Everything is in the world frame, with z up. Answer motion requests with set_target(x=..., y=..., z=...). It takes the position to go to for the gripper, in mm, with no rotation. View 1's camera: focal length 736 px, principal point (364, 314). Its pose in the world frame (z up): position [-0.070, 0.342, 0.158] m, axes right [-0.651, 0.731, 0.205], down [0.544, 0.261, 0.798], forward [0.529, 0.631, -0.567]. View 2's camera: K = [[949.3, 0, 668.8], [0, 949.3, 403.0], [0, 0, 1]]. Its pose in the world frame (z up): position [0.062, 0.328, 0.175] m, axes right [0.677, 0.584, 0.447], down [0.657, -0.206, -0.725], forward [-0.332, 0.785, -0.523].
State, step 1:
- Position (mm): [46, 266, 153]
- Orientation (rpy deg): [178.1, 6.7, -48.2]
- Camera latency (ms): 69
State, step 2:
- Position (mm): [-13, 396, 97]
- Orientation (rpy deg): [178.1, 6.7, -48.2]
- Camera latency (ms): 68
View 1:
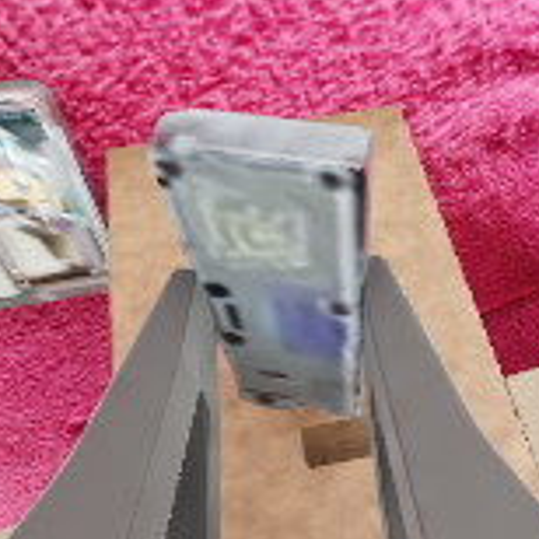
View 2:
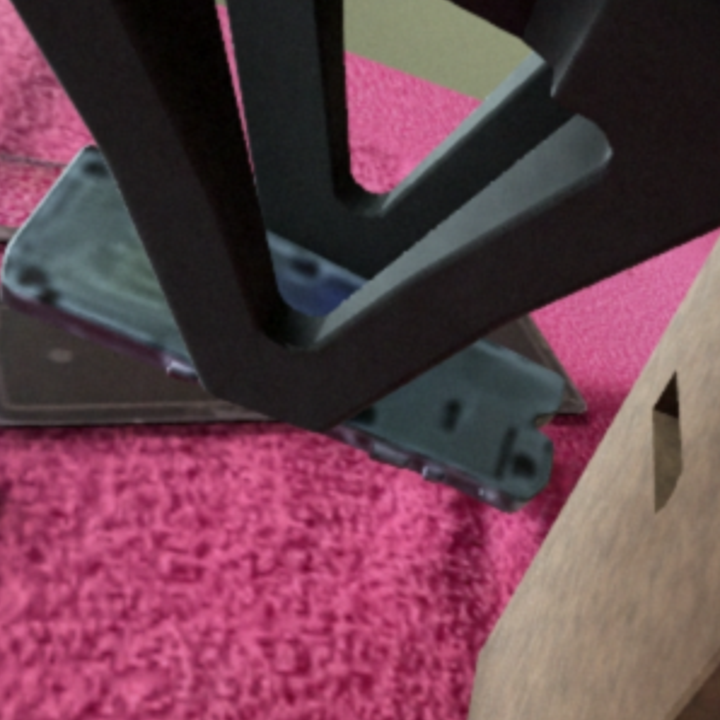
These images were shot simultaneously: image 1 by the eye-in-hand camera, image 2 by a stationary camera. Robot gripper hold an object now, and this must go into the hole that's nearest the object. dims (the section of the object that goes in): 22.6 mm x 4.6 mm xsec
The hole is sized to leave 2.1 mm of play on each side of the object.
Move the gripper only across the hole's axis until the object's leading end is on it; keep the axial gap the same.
set_target(x=-20, y=404, z=97)
